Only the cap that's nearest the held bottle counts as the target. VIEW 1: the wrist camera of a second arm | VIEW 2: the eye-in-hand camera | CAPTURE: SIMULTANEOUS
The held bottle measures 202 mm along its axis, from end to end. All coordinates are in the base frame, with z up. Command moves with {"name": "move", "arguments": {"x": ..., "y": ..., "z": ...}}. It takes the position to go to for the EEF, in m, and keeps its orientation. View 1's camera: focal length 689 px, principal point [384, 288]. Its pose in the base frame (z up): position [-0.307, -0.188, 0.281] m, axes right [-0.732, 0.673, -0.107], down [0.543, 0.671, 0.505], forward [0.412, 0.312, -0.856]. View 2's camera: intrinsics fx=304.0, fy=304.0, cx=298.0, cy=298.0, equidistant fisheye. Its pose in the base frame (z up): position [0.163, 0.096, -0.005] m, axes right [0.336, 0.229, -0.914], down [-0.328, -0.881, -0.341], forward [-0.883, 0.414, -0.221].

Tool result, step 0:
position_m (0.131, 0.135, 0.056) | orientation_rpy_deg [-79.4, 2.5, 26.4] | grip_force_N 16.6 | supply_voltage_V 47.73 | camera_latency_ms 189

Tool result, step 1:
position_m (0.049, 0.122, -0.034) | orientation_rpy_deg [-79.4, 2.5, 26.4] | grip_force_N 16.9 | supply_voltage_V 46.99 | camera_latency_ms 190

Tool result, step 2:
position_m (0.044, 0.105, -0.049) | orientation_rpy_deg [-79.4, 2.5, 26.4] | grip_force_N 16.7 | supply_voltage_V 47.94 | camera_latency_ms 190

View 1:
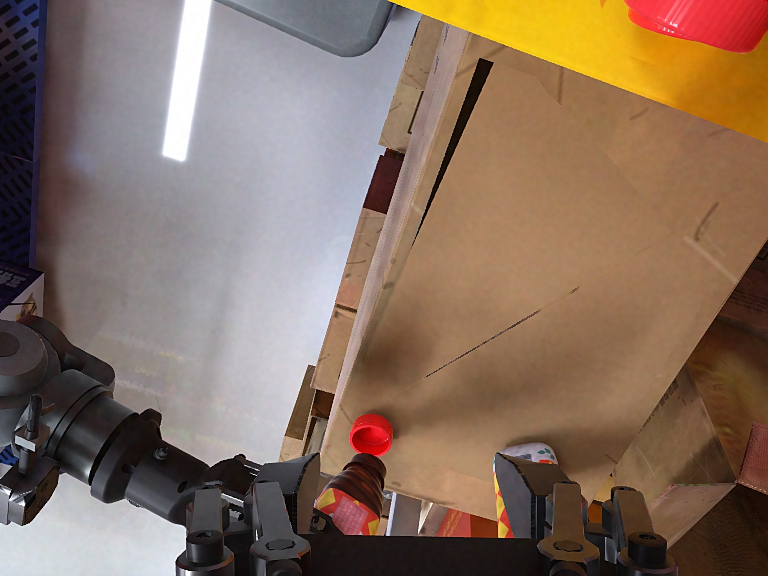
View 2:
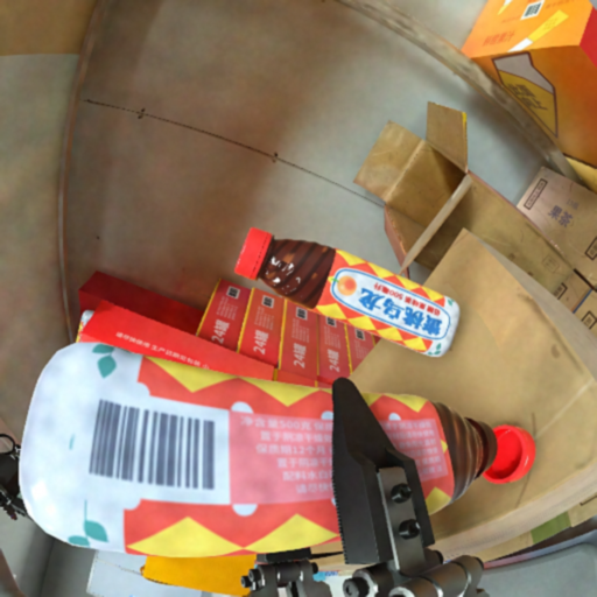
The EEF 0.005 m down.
{"name": "move", "arguments": {"x": 0.044, "y": 0.105, "z": -0.054}}
